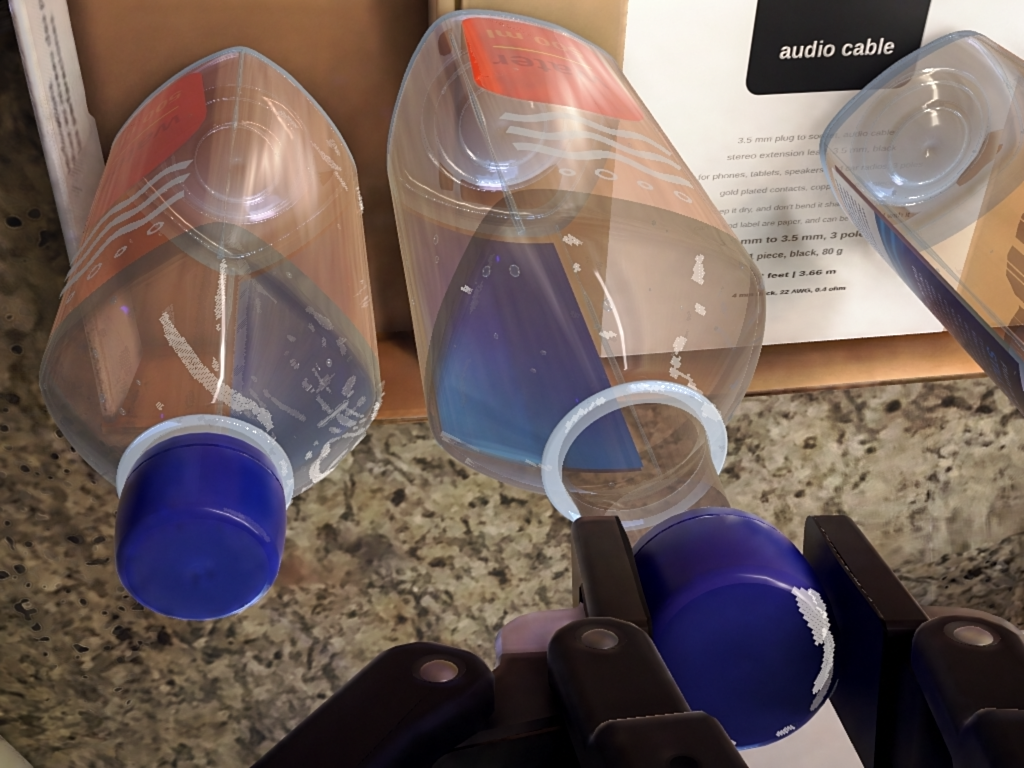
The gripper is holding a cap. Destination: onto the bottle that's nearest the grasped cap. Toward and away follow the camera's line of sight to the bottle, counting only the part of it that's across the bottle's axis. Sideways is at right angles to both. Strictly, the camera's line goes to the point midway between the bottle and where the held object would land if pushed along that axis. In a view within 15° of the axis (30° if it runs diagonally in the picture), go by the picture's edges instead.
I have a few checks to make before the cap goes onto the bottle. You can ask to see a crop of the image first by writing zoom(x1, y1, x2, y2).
zoom(480, 358, 890, 768)
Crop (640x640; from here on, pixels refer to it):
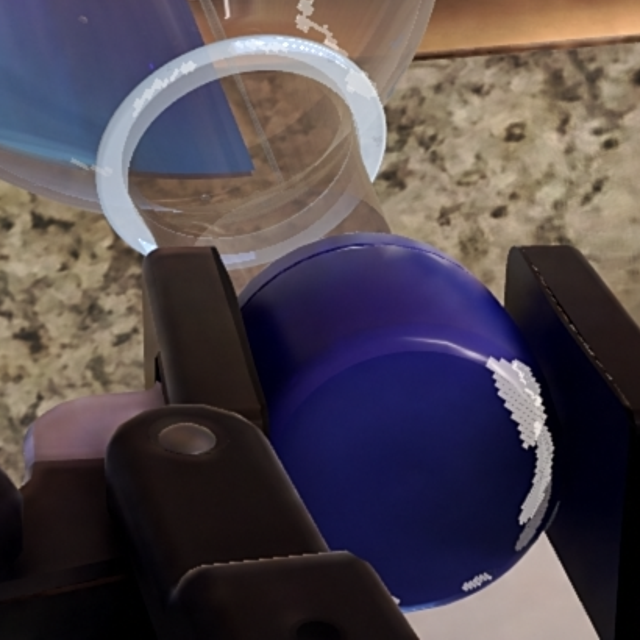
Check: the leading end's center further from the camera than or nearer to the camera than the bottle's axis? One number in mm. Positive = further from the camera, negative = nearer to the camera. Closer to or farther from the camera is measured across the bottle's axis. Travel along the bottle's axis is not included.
3.3
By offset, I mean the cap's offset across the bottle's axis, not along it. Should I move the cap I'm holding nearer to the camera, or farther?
I should move it nearer.
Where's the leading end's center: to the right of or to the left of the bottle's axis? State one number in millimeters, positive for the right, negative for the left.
2.9
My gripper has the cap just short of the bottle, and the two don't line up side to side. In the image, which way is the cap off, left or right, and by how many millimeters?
Right, 2.9 mm
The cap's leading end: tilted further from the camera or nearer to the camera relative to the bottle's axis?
further
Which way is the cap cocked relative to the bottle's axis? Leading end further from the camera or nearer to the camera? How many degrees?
further, 21.8 degrees
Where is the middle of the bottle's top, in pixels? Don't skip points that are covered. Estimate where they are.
(286, 273)
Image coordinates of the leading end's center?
(356, 367)
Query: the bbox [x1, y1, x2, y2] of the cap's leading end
[207, 227, 503, 501]
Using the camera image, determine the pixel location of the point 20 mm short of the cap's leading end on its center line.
(404, 470)
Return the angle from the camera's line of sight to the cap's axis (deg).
28.7 degrees
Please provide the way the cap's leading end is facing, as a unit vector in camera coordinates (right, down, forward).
[-0.03, -0.26, 0.96]
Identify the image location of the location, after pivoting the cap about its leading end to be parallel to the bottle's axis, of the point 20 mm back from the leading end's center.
(425, 532)
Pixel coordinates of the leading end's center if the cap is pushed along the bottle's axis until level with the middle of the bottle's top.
(321, 283)
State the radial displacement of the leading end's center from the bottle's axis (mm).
4.4 mm
